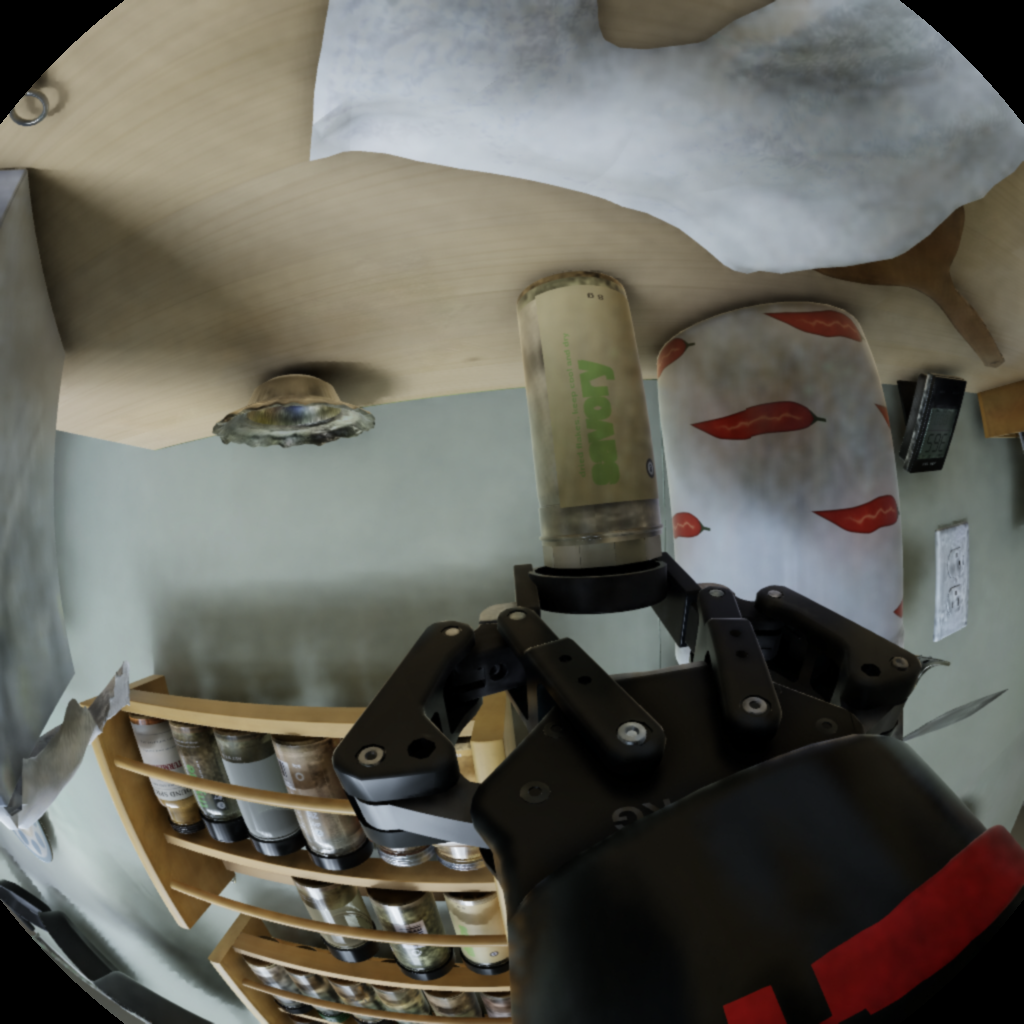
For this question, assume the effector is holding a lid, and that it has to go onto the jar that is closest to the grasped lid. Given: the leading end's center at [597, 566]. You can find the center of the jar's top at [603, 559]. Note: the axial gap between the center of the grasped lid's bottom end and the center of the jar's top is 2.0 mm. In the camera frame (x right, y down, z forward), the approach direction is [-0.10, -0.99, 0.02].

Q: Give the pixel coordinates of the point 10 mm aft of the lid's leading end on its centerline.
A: [598, 594]
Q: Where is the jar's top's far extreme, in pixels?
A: [602, 553]
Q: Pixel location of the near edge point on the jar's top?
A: [605, 566]
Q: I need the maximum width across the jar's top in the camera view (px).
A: 117 px
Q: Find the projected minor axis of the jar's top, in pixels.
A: 13 px
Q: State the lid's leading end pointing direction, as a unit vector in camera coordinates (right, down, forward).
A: [-0.06, -1.00, 0.01]
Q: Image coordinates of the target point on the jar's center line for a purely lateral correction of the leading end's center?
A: [604, 564]
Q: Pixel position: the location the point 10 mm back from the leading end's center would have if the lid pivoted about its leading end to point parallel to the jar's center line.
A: [599, 594]
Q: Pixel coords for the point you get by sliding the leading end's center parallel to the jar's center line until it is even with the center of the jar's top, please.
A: [596, 561]
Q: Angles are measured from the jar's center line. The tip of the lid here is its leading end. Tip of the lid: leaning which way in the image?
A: Right
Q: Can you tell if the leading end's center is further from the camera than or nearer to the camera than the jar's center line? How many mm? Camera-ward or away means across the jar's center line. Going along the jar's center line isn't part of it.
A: Hard to tell from this view: somewhere between 9 mm nearer and 6 mm further. A closer look or another angle would help.
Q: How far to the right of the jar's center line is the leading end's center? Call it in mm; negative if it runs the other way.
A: -3
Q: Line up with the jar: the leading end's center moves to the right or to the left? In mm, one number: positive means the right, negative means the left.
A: 3
